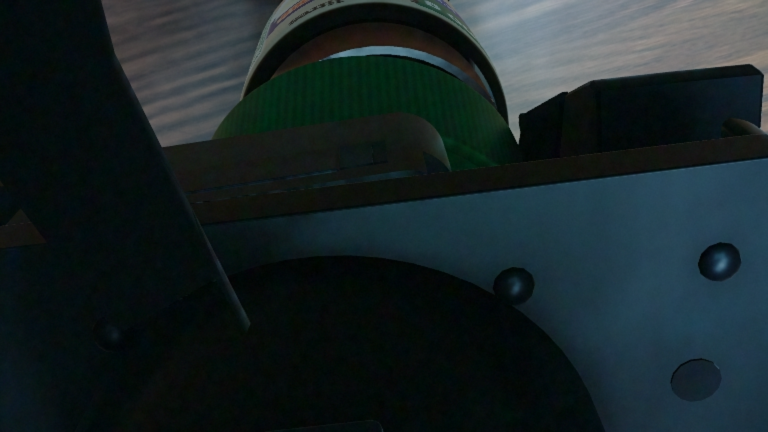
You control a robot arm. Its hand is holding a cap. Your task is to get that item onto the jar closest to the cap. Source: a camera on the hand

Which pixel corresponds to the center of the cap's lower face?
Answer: (363, 200)

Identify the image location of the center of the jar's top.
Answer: (380, 177)

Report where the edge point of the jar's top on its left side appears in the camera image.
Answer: (246, 194)

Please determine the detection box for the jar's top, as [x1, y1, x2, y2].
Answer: [244, 45, 512, 292]

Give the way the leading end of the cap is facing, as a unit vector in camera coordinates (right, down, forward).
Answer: [-0.05, -0.62, 0.78]

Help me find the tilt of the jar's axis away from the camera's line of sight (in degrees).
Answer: 24 degrees

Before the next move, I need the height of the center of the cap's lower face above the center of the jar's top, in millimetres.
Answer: 10 mm

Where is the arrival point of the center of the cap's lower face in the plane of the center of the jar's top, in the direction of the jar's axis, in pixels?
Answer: (361, 181)

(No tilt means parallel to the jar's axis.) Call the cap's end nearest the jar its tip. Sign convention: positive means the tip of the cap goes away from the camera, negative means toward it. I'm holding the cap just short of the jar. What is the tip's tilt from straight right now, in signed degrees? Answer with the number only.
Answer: -12

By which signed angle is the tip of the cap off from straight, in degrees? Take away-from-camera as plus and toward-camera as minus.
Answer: -12°

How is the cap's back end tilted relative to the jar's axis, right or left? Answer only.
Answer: left

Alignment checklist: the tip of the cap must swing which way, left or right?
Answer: left
